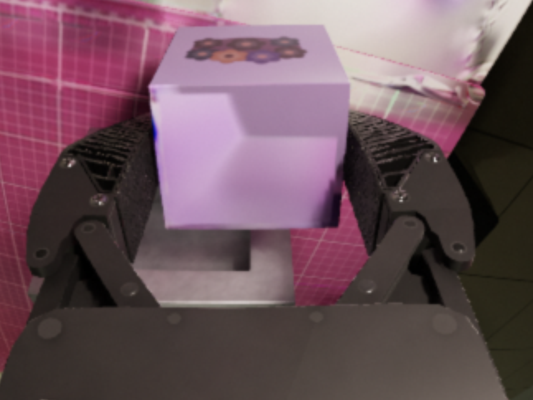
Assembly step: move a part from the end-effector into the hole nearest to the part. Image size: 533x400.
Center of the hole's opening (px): (178, 214)
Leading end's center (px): (252, 182)
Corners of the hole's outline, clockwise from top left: (123, 168), (250, 167), (250, 271), (96, 267)
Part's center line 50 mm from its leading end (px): (249, 75)
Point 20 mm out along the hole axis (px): (173, 186)
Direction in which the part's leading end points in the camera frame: [-0.01, 0.87, 0.49]
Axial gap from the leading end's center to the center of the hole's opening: 31.9 mm
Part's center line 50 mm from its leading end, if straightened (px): (249, 85)
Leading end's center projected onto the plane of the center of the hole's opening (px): (253, 229)
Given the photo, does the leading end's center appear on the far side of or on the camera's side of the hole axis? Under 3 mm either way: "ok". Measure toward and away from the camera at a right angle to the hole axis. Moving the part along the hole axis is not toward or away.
Camera's side
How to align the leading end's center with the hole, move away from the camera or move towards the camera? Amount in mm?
Away, 15.2 mm
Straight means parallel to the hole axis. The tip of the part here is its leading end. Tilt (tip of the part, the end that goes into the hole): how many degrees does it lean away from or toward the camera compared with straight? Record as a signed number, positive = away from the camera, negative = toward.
-9°
